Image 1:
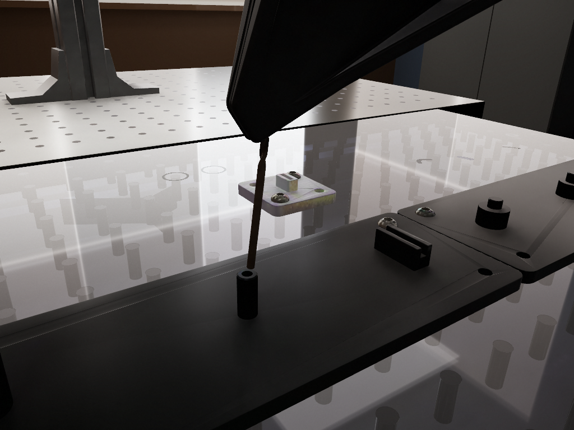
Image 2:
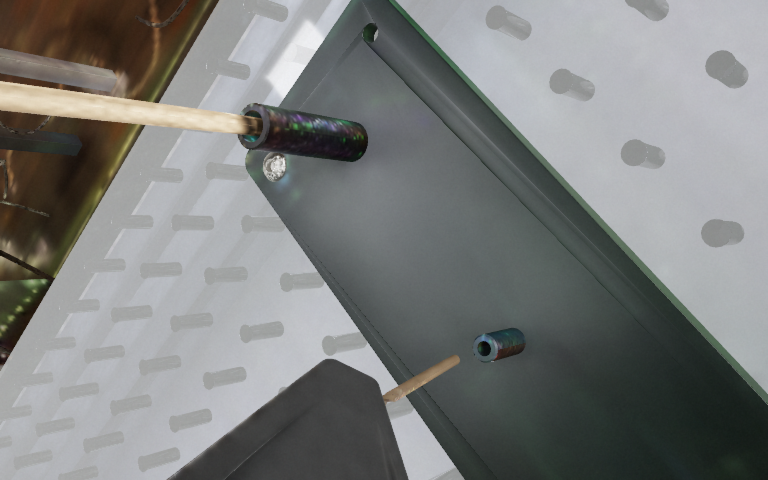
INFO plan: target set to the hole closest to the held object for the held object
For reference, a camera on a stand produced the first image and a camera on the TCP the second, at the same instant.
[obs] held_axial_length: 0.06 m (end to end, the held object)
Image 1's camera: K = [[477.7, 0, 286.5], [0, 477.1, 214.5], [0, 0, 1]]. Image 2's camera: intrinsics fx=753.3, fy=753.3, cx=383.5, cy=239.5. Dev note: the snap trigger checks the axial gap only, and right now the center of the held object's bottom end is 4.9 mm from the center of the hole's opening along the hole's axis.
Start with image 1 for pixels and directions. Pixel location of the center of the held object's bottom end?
[250, 267]
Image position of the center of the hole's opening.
[247, 273]
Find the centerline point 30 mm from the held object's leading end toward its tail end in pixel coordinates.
[262, 166]
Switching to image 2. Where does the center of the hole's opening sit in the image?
[484, 348]
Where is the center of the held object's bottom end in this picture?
[455, 359]
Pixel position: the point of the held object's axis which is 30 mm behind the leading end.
[393, 395]
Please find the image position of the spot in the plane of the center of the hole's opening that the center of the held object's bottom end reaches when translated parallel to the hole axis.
[466, 356]
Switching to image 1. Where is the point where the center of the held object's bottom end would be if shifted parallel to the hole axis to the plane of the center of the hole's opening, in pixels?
[250, 282]
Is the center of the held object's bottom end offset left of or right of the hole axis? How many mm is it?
Right, 1.0 mm
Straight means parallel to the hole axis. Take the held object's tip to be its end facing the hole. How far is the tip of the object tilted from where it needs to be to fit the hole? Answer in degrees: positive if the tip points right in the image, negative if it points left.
-6°
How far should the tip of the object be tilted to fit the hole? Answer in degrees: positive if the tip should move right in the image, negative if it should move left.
+6°
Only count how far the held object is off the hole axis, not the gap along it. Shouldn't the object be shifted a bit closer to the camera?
No
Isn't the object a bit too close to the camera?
Yes
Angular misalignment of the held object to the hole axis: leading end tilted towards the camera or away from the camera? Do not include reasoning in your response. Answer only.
Towards
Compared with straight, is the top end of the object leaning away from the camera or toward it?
Away
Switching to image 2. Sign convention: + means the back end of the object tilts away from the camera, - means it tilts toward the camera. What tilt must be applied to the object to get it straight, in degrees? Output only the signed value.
+6
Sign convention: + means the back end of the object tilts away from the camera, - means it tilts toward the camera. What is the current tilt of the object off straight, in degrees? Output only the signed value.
-6
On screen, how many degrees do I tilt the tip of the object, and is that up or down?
7°, down
